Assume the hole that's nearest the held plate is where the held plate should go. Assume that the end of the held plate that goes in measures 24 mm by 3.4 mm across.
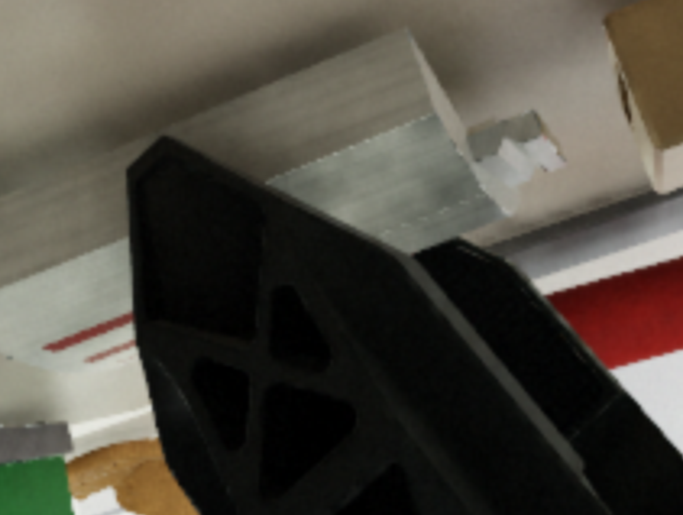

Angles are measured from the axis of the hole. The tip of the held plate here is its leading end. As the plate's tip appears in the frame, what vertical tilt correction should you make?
Tip tilted down

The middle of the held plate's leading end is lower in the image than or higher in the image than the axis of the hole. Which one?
Lower

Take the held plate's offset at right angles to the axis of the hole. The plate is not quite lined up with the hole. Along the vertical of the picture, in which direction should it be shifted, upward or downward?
Upward

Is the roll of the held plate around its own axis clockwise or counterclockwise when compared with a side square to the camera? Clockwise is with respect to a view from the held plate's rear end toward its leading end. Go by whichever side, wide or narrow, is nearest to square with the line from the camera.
Counterclockwise
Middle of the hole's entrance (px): (624, 98)
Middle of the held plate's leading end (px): (552, 139)
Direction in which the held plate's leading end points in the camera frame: [0.92, -0.37, -0.13]
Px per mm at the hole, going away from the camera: 0.4
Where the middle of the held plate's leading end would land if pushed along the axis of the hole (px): (629, 111)
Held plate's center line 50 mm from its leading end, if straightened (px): (194, 269)
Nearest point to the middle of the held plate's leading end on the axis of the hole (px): (547, 126)
